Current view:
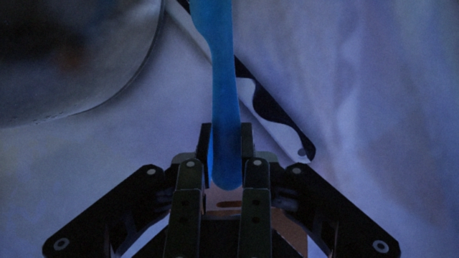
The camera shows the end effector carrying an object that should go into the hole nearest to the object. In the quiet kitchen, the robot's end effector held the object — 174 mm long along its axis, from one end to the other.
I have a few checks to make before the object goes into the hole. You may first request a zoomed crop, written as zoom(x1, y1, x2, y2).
zoom(110, 30, 310, 230)
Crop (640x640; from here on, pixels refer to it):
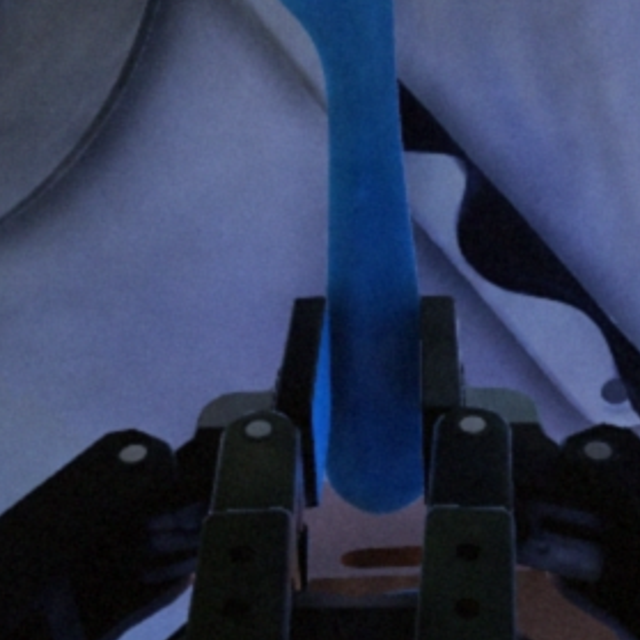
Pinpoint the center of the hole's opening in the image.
(399, 556)
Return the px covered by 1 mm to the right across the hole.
4.8
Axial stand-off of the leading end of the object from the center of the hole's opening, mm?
9.2 mm
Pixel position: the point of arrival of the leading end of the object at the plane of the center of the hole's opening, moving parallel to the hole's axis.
(384, 556)
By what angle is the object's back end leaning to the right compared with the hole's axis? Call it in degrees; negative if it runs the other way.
1
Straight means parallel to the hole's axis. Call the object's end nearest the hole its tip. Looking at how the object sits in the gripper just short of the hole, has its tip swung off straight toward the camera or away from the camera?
Its tip has swung 4° away from the camera.
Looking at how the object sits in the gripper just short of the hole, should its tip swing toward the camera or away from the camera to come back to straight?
Its tip should swing 4° toward the camera.
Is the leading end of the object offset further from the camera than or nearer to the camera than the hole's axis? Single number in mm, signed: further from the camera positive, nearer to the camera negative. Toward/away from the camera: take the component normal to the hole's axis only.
0.6
